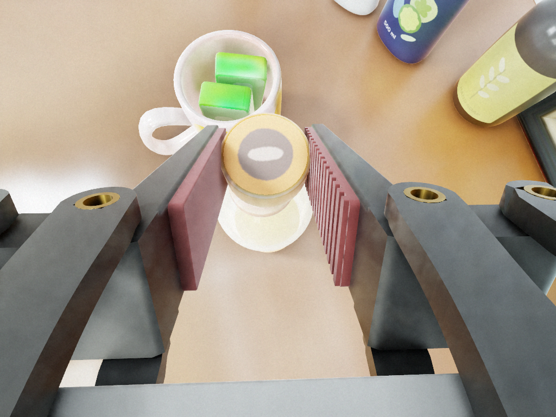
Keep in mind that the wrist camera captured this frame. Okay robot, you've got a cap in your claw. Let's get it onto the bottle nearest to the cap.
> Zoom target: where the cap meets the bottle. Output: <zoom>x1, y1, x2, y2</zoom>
<zoom>190, 130, 340, 280</zoom>
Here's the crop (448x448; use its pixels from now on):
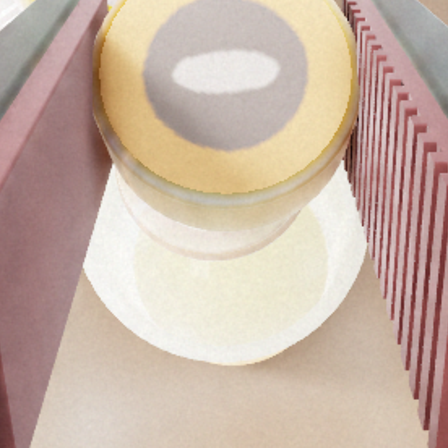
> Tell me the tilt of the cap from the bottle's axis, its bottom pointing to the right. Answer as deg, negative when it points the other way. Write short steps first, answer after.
Bottom at (227, 110)
10 mm back along its center line: (226, 83)
If it were straight, that would be at (225, 86)
The difference has a component of 1.0 px to the right
At about 8.39 px/mm, that's 1.0 / 8.39 = 0.1 mm
Its top leans asin(0.1 / 10) = 1° that way, so its bottom points to the left
Final answer: -1
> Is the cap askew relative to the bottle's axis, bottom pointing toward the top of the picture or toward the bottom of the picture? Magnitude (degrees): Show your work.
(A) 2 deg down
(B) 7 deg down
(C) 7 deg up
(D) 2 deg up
Bottom at (227, 110)
10 mm back along its center line: (226, 83)
If it were straight, that would be at (225, 86)
The difference has a component of 3.4 px toward the top of the picture
At about 8.04 px/mm, that's 3.4 / 8.04 = 0.4 mm
Its top leans asin(0.4 / 10) = 2° that way, so its bottom points toward the bottom of the picture
Final answer: A
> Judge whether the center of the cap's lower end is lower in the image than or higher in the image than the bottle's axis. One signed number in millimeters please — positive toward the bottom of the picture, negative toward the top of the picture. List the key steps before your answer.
Bottom at (227, 110), bottle at (213, 155)
Gap along the axis ≈ 36.6 mm
Pushed straight on, it lands at (232, 172)
Its miss has a component of 17.3 px toward the bottom of the picture
Scale that way ≈ 5.73 px/mm
Offset = 17.3 / 5.73 = 3.0 mm
Final answer: 3.0
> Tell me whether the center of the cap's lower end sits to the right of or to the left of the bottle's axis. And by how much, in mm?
3.4 mm right
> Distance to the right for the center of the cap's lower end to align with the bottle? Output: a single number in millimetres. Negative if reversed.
-3.4
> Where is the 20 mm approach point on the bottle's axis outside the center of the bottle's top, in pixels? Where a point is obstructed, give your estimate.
(207, 123)
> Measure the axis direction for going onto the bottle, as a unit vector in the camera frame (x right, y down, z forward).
[-0.01, 0.16, 0.99]
